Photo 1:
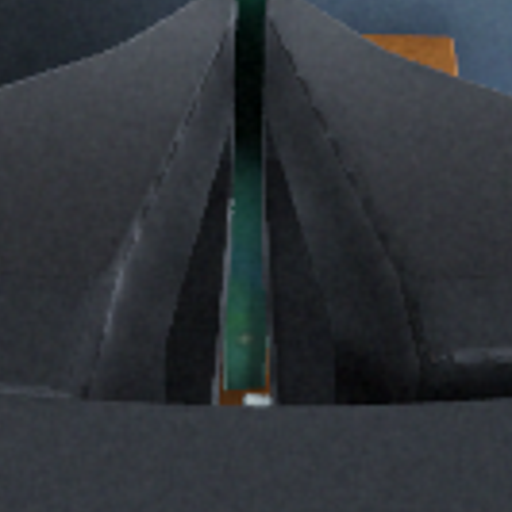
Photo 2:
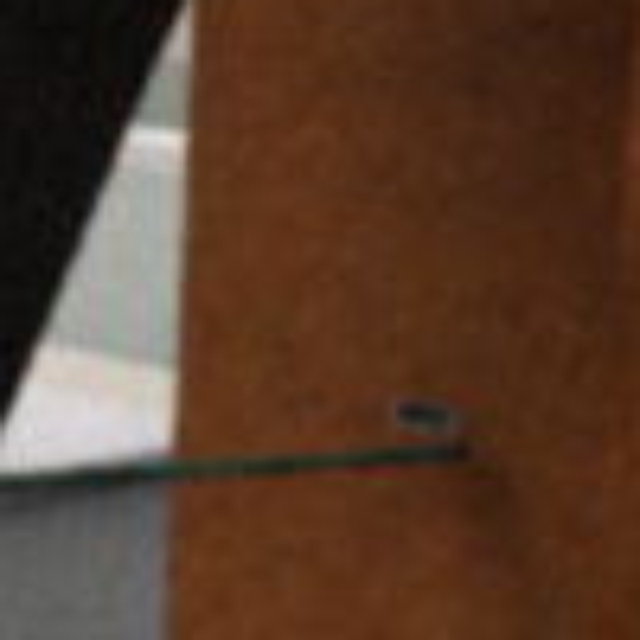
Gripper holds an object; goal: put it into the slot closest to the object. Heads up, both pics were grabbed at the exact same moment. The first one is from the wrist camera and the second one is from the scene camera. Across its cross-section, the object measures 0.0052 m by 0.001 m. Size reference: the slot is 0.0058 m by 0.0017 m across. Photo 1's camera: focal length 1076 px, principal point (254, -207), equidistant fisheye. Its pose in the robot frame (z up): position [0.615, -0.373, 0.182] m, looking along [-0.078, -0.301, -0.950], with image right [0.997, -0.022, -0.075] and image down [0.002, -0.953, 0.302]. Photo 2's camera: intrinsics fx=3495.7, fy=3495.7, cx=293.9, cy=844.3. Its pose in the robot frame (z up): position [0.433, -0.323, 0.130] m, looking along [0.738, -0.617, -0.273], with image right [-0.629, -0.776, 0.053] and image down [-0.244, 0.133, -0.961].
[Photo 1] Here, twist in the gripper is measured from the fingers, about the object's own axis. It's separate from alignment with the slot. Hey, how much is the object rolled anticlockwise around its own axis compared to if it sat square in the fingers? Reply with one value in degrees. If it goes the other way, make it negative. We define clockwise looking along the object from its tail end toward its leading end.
6
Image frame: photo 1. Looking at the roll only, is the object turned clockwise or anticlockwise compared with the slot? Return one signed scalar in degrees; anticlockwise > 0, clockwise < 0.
11
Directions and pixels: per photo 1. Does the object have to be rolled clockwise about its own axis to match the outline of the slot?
yes
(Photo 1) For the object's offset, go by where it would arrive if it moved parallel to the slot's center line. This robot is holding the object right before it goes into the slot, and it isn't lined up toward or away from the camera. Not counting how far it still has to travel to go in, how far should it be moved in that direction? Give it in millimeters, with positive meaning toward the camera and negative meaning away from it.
+2.0 mm
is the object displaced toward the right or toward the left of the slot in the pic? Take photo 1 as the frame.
toward the left
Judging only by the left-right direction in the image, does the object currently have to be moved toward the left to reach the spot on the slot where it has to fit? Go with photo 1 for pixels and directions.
No
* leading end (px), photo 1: (244, 386)
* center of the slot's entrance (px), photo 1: (269, 401)
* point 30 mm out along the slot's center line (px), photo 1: (275, 224)
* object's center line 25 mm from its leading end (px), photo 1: (247, 243)
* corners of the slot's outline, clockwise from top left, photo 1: (246, 395), (293, 397), (293, 407), (244, 404)
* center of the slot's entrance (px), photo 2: (422, 417)
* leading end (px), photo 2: (444, 452)
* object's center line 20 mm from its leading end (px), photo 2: (200, 469)
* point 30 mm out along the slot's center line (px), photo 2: (50, 442)
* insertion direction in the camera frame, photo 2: [0.80, -0.12, 0.59]
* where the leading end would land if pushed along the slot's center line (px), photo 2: (450, 452)
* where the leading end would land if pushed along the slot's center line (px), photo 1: (244, 389)
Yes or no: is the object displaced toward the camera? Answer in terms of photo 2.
Yes
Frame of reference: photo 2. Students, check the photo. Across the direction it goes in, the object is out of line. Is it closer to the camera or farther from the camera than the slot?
Closer
